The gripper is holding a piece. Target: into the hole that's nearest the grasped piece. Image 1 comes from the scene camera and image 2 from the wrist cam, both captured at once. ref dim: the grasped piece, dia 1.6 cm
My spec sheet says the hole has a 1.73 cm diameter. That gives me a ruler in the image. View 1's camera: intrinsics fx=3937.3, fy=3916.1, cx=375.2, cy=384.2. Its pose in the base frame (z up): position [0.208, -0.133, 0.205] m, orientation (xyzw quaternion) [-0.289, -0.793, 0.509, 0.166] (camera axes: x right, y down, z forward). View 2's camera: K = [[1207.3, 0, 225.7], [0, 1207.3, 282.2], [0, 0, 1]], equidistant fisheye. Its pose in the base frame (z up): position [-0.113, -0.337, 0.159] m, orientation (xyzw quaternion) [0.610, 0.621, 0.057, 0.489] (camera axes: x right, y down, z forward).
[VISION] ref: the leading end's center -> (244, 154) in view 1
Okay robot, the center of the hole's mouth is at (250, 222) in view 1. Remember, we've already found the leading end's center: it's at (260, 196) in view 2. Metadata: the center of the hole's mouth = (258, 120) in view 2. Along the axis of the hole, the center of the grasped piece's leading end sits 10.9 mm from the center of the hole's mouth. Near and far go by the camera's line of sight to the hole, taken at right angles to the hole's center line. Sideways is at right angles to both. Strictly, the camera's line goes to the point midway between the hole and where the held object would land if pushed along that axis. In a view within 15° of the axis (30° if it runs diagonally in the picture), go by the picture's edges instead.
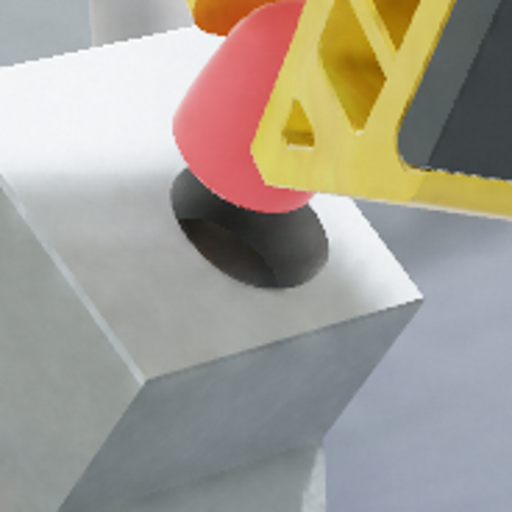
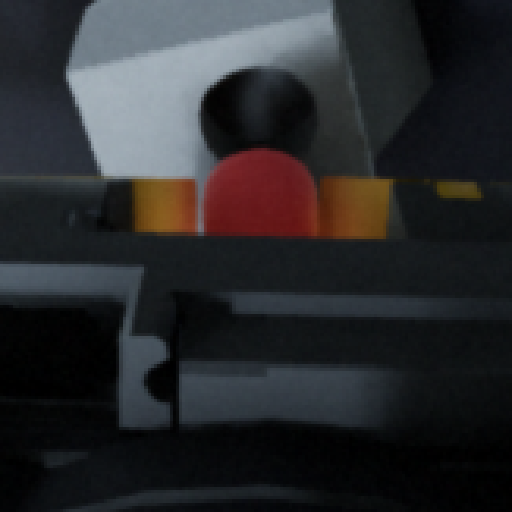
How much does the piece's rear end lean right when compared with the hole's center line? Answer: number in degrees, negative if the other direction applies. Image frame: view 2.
-1

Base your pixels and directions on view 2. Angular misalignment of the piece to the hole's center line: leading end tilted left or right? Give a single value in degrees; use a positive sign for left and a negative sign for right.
-1

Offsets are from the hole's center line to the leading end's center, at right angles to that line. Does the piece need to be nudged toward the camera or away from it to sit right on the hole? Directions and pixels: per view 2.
Toward it

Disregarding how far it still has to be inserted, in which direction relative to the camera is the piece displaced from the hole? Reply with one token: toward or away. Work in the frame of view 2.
away
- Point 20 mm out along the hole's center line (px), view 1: (337, 94)
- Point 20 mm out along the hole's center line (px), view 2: (260, 190)
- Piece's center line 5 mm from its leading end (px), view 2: (260, 215)
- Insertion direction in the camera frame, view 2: [0.01, -0.58, 0.82]
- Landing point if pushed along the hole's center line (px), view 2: (259, 158)
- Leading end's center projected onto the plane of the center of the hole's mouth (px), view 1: (197, 223)

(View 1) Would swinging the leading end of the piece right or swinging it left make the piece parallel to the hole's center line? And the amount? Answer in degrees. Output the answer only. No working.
0°
